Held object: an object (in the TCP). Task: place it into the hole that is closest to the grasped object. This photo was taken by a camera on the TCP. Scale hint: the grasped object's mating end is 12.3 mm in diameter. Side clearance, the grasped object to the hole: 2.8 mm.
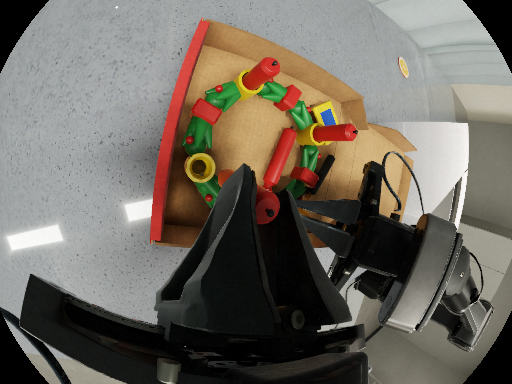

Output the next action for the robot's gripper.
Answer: Tilt the object's tail end 4.3° toward the top of the picture, pivoting on its leading end. Move the object 19 mm to the left and 8 mm toward the top of the picture. Then push it straight in.
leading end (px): (224, 176)
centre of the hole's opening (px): (200, 168)
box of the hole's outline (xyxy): [189, 156, 212, 179]
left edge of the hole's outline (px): (189, 168)
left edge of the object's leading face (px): (217, 177)
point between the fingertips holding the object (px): (257, 186)
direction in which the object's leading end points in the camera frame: [-0.38, -0.26, 0.89]
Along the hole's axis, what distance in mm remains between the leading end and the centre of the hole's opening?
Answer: Hard to tell from nearly end-on: roughly 0 to 7 mm. A look from the side would help.
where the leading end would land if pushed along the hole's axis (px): (224, 176)
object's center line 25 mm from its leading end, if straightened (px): (234, 180)
